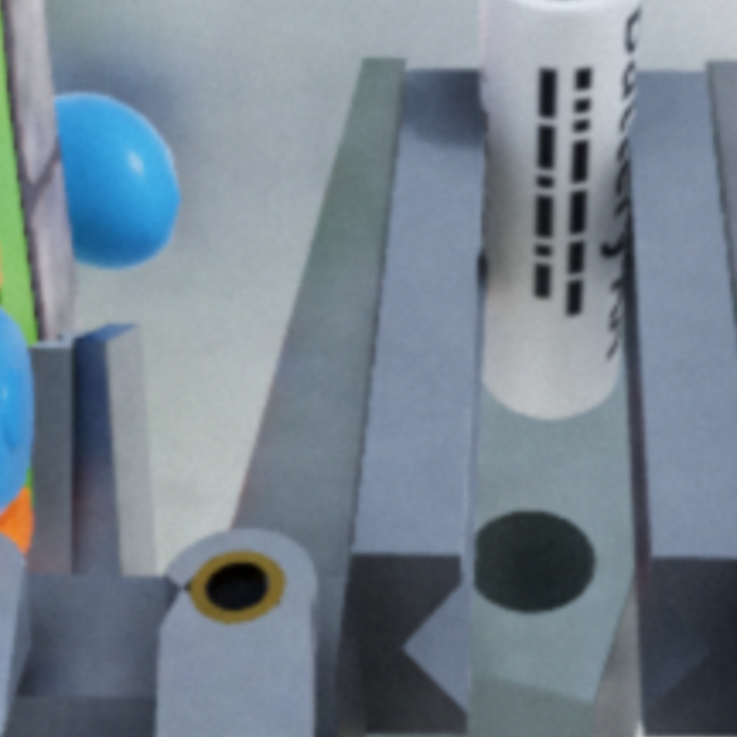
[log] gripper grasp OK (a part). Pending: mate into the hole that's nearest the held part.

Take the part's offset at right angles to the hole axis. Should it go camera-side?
No.
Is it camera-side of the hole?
Yes.
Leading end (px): [549, 381]
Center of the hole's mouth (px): [530, 560]
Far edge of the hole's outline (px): [531, 510]
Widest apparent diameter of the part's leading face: 131 px
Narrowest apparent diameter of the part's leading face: 92 px
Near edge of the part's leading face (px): [548, 428]
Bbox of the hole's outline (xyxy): [465, 510, 595, 613]
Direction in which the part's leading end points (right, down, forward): [-0.01, 0.79, 0.61]
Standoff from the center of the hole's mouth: 33.9 mm
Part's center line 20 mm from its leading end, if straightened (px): [552, 233]
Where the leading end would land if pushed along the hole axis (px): [543, 594]
